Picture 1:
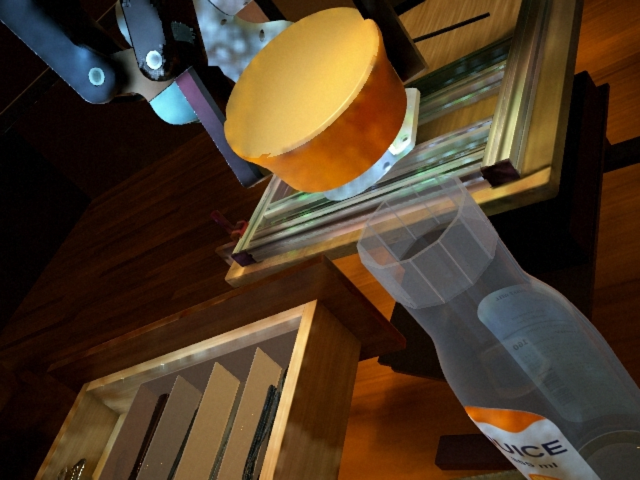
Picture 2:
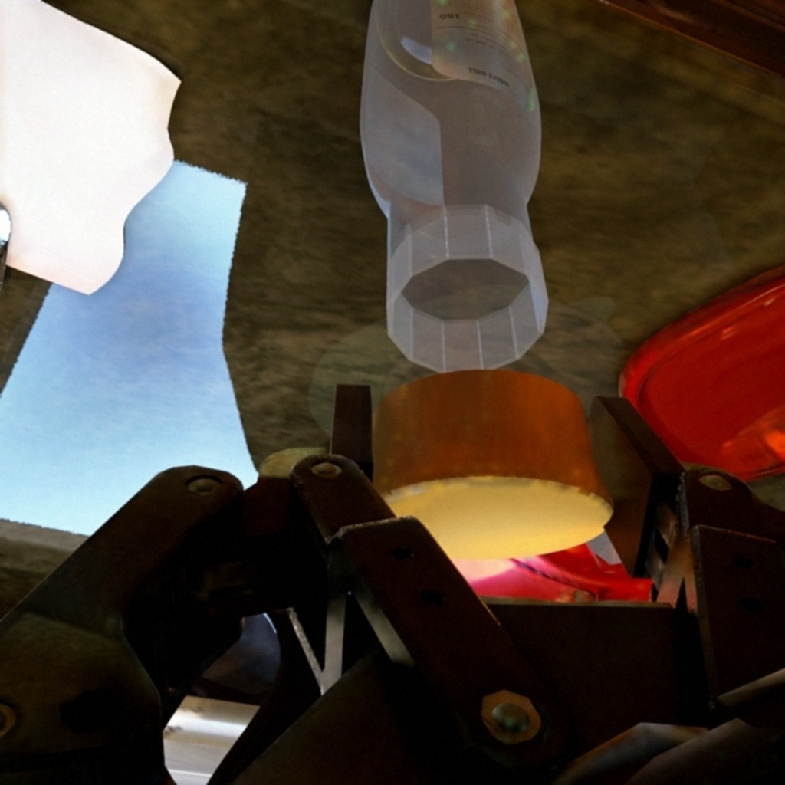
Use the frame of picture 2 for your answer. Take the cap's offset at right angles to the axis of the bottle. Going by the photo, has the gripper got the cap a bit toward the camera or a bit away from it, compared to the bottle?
A bit toward the camera, 3.4 mm.
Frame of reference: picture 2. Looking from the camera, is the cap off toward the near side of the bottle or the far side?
Near side
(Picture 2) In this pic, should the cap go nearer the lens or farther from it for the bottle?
Farther
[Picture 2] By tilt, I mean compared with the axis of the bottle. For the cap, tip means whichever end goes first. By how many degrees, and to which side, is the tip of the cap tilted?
2° to the right
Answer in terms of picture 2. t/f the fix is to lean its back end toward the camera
true
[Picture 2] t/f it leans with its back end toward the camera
false
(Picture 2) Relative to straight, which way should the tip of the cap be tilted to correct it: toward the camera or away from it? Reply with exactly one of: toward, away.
away
